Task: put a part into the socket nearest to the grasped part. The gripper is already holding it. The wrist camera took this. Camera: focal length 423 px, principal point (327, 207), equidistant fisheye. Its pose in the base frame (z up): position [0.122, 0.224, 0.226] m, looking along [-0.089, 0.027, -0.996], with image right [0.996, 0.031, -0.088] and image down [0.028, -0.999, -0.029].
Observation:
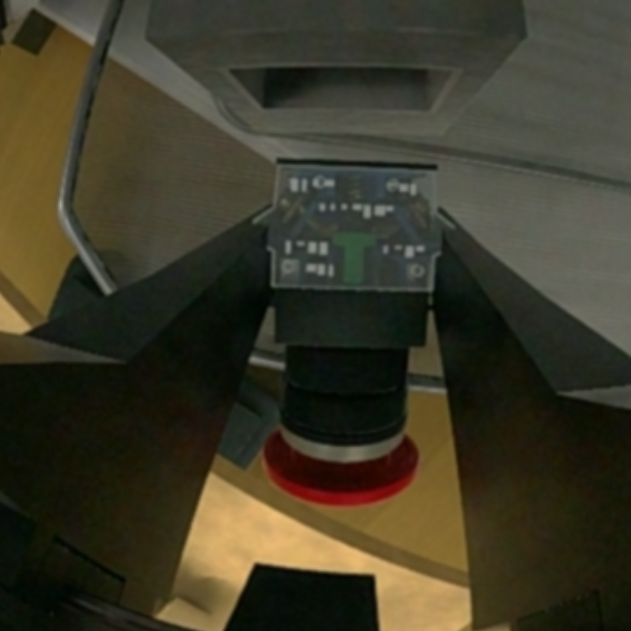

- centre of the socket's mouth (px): (342, 91)
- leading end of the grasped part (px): (353, 169)
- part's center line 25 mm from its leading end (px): (349, 280)
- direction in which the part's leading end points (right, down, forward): [0.04, -1.00, 0.03]
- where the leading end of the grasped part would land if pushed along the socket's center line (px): (354, 95)

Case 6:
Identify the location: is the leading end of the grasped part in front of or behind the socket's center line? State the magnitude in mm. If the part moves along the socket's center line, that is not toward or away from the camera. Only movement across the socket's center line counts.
3 mm behind

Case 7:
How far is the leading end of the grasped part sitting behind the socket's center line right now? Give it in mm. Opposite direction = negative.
3

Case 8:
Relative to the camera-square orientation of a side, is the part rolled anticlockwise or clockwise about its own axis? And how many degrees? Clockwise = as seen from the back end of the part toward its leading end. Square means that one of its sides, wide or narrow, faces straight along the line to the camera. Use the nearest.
4° clockwise

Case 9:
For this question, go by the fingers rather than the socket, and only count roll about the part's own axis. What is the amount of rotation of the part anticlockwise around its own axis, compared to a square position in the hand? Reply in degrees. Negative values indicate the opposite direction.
-4

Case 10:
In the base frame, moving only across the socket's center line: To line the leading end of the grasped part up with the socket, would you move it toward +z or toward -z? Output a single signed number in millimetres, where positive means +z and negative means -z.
3

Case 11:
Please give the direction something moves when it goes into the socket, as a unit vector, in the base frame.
[0.00, 1.00, 0.00]

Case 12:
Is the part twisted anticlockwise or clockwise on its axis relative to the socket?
clockwise

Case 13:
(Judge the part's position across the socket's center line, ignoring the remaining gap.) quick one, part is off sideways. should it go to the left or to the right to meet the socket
to the left

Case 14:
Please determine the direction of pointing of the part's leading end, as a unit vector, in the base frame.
[0.00, 1.00, 0.00]
